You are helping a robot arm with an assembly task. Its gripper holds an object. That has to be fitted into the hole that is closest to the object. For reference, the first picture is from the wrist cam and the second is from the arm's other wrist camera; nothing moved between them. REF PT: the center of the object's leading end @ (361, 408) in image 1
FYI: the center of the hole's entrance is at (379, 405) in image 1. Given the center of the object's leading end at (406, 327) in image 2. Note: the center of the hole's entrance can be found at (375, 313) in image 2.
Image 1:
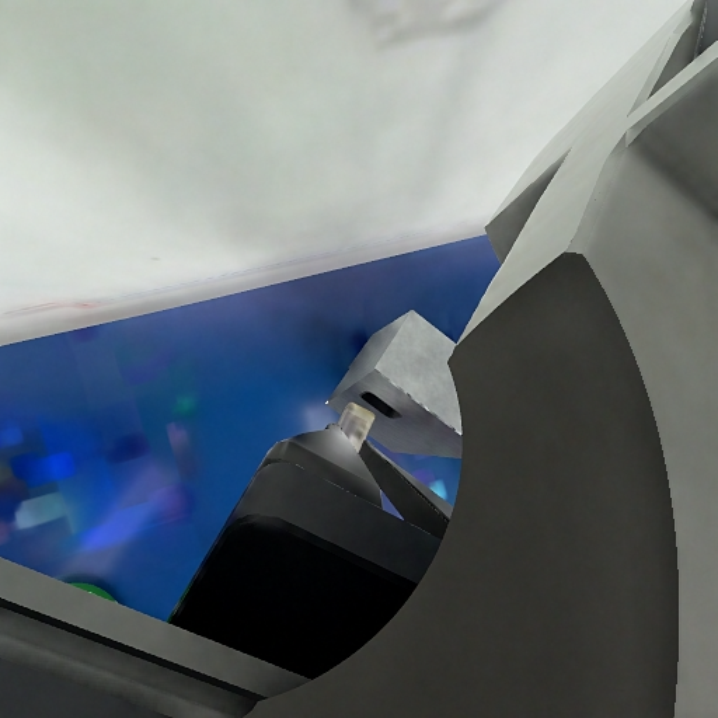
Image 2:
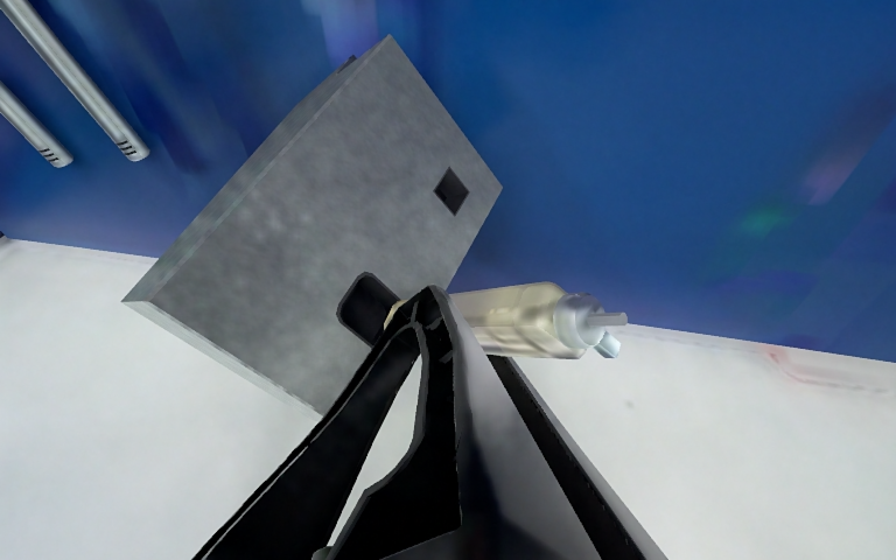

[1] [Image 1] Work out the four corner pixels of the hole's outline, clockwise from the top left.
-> (359, 396), (369, 391), (402, 415), (389, 418)
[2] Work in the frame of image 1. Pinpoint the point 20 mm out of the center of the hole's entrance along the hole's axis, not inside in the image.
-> (358, 442)
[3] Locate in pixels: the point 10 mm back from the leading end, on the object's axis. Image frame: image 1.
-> (352, 427)
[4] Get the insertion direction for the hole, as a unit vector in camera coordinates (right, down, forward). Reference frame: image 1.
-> [0.52, -0.75, 0.42]
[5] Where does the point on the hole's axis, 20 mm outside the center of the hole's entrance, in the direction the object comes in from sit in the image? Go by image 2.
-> (421, 314)
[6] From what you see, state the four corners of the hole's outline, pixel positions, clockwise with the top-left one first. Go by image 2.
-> (365, 270), (411, 312), (385, 355), (335, 315)
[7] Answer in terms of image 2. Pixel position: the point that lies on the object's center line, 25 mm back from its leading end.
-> (462, 324)
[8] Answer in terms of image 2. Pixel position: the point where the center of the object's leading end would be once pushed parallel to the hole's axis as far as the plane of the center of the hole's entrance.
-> (392, 326)
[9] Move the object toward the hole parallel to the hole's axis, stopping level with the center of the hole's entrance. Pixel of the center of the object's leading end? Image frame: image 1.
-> (368, 397)
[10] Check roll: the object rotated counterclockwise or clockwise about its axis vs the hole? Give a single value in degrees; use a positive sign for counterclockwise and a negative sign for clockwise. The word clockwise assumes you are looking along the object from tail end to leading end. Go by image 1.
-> 7
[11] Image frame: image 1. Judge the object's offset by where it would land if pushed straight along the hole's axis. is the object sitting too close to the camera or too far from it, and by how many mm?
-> too close to the camera, 1 mm
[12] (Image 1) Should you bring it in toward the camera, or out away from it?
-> Out away from it
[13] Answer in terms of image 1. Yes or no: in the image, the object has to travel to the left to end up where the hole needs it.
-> No
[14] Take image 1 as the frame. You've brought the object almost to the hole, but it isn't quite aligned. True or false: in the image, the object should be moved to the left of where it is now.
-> False
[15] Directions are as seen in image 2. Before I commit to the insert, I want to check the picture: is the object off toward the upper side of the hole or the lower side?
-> It's off toward the lower side in the picture.
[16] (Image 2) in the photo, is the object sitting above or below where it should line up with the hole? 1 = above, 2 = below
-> 2
